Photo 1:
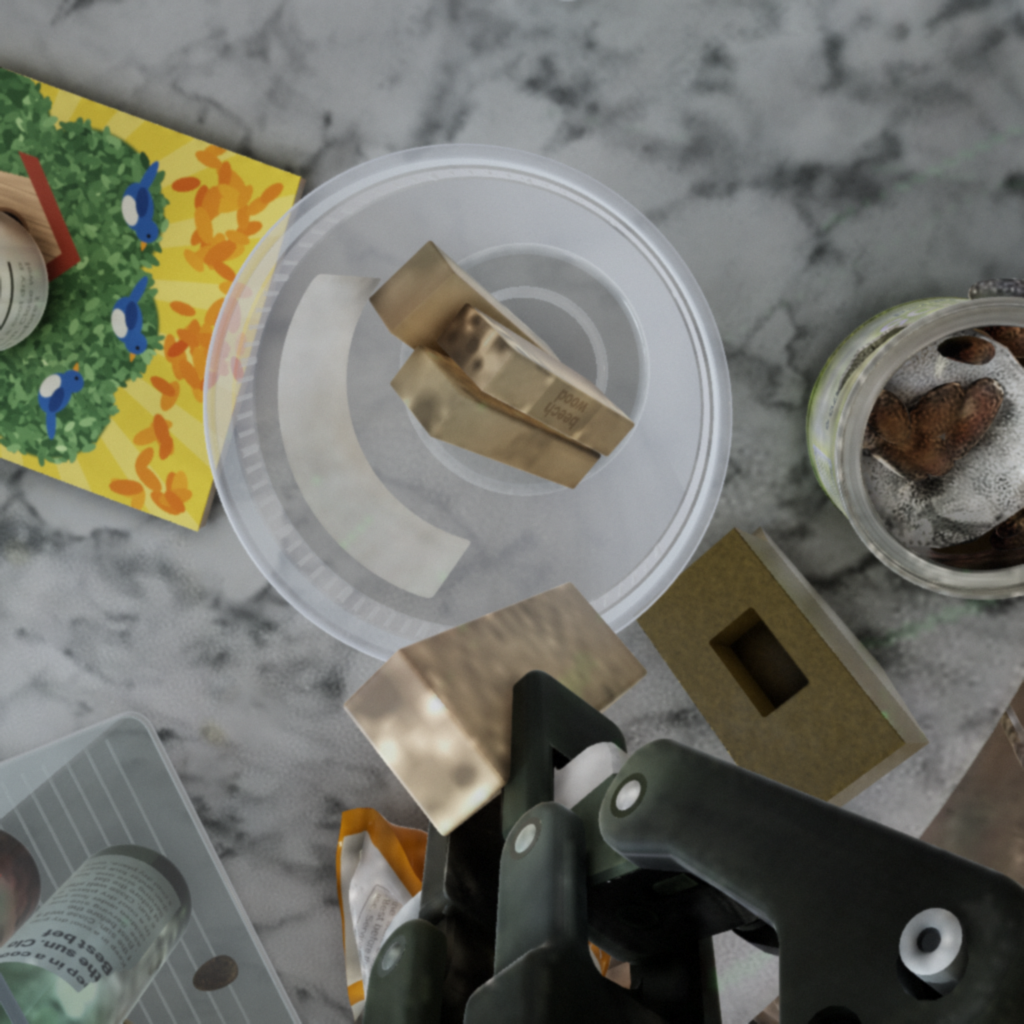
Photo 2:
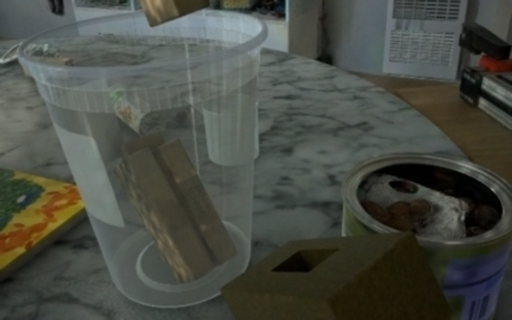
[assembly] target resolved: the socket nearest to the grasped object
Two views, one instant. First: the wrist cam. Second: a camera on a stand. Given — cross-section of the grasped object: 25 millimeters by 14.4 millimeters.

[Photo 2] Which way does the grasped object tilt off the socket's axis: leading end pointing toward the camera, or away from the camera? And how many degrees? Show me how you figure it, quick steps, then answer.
If it were straight, the grasped object would be seen about 106° from end-on
It's seen about 90° from end-on
Its back end leans 106 - 90 = 16° toward the camera, so its leading end points away from the camera
=> away, 16°

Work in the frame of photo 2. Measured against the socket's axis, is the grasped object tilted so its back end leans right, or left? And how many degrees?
right, 6°

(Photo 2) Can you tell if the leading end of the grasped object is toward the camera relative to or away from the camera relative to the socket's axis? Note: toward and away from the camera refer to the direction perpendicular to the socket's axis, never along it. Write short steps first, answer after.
Photo 2: leading end at [179, 17], socket at [303, 260]
Photo 1: leading end at [586, 647], socket at [757, 661]
Let g be the gap along the axis, d the offset away from photo 2's camera, and s the offset to the right in photo 2
s ≈ -0.5 mm
In photo 2 it looks 100.1 mm out along the axis: 0.96 g + 0.28 d = 100.1
In photo 1 it looks 2.5 mm across the axis (down is positive): -0.96 d - 0.27 s = 2.5
Solving: g = 105.0 mm, d = -2.5 mm
=> toward

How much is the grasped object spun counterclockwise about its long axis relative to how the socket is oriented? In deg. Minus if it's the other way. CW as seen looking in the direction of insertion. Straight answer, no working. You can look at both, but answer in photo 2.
1
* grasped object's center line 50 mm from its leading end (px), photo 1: [487, 704]
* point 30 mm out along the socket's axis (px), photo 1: [719, 655]
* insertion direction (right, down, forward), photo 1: [0.53, 0.17, 0.83]
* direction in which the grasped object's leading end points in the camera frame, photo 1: [0.39, -0.08, 0.92]
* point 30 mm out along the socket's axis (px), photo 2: [269, 192]
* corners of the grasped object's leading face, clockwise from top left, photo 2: [149, 28], [179, 17], [211, 5], [179, 17]
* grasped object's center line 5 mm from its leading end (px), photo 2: [174, 4]
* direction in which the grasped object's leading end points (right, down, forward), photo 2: [0.32, 0.89, 0.32]
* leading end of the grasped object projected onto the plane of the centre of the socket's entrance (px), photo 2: [303, 262]
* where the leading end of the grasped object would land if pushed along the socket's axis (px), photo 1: [757, 670]

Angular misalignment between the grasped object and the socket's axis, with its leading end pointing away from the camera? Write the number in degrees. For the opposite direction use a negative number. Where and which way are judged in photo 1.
11

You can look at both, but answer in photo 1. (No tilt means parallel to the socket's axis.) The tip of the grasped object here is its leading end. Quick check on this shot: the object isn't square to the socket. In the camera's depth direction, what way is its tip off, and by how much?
Away from the camera, 11°
